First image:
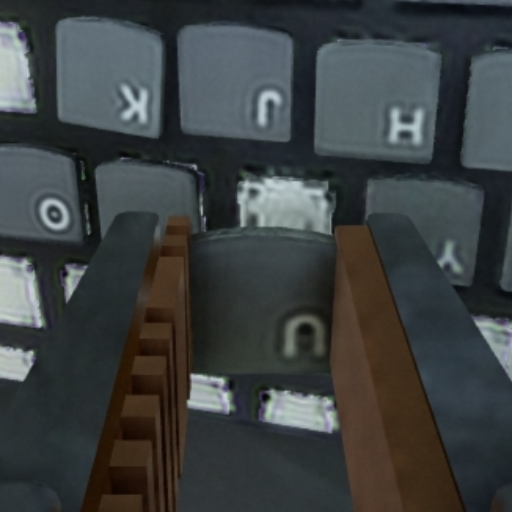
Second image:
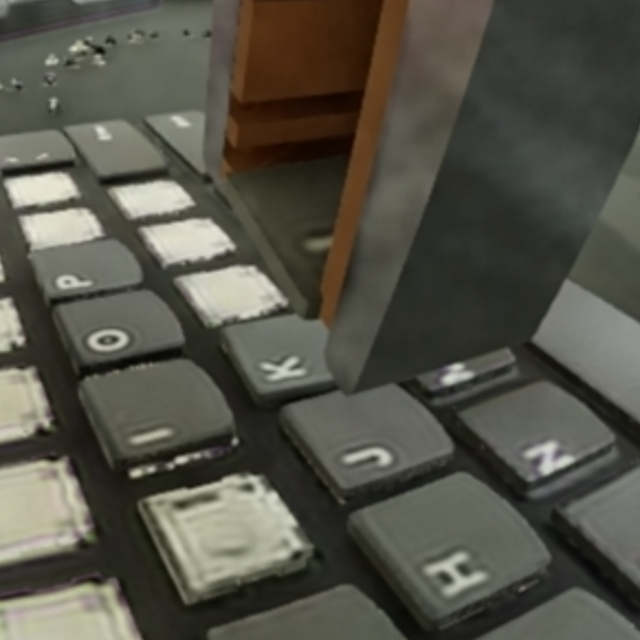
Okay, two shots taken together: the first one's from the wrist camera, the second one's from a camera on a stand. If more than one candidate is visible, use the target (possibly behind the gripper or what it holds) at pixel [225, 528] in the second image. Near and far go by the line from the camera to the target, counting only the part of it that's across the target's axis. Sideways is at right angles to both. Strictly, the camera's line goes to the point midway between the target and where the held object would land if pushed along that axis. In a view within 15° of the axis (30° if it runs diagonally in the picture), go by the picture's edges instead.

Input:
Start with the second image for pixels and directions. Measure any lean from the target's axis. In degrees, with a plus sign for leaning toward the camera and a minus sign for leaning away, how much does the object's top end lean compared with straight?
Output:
+13°
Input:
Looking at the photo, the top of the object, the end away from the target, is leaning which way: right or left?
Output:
right
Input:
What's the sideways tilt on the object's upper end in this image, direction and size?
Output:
Right, 6°
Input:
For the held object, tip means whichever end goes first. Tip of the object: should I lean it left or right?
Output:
Right.
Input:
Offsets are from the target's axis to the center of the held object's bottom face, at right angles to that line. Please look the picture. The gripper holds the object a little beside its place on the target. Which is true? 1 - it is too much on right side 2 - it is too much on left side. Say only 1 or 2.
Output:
1
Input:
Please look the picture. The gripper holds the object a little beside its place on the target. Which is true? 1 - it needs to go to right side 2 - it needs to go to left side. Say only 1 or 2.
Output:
2
